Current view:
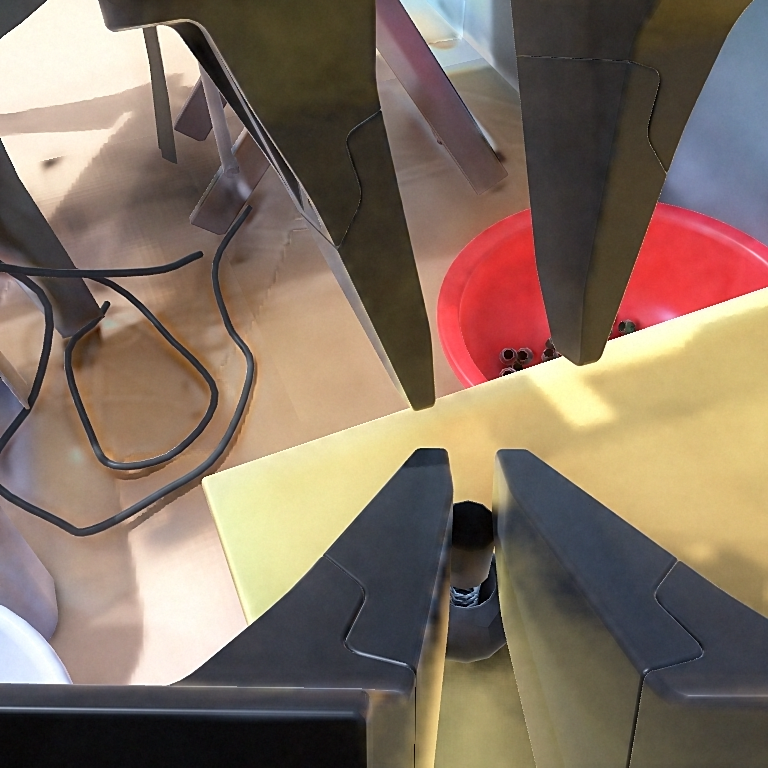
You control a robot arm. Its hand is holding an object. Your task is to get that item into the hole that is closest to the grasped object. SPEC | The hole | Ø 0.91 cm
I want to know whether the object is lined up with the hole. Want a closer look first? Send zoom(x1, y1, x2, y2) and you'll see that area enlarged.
zoom(380, 470, 550, 640)
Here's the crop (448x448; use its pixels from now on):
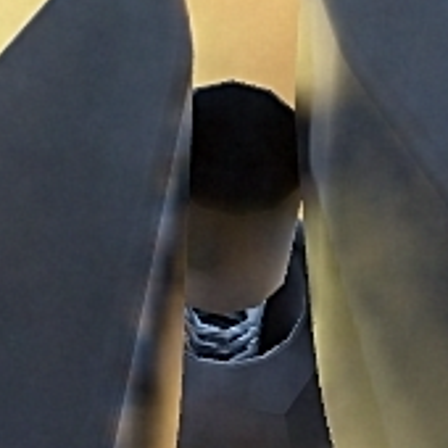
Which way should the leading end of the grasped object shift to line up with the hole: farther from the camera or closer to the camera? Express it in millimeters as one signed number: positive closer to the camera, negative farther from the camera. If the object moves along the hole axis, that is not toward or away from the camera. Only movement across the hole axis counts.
-0.4
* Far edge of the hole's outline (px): (230, 213)
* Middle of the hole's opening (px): (224, 285)
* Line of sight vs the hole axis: 29 degrees
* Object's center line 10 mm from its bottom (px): (231, 167)
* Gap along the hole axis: 4.2 mm
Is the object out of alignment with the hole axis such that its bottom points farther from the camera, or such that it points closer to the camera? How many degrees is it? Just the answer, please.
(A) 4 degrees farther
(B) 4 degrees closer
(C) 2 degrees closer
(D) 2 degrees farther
A
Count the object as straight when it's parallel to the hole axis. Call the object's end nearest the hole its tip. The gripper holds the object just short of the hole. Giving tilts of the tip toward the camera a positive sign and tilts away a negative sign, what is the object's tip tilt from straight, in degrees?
-4°
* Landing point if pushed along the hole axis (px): (216, 290)
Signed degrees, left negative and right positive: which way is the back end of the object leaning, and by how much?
+2°
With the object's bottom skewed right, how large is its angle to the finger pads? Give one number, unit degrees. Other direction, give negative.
0
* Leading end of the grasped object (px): (219, 252)
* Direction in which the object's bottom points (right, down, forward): [0.01, 0.61, 0.79]
